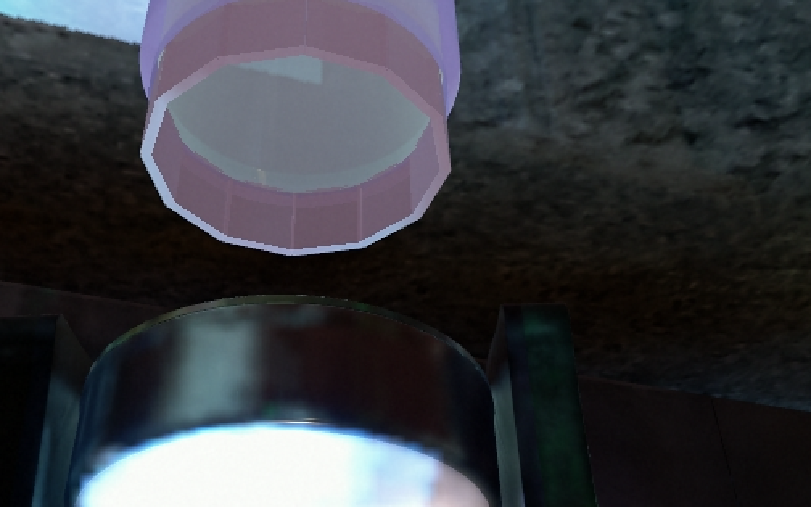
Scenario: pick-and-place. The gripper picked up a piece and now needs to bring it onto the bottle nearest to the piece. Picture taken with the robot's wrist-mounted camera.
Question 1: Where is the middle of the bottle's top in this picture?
(297, 163)
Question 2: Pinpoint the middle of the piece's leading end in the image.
(290, 408)
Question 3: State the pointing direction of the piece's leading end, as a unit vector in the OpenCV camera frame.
[-0.02, -0.75, 0.66]
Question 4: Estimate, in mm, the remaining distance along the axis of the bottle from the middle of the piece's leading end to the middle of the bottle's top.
30.6 mm
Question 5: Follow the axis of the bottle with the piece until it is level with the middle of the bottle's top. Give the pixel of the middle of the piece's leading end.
(299, 198)
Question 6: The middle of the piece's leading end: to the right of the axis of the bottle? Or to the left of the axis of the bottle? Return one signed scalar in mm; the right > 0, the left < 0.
0.5
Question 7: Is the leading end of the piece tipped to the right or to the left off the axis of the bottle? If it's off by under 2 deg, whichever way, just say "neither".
neither
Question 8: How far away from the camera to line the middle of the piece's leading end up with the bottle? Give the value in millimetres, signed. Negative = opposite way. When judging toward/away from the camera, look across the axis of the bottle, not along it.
-6.8
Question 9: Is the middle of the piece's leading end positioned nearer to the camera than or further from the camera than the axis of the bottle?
Further
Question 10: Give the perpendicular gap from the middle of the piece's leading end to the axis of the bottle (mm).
6.8
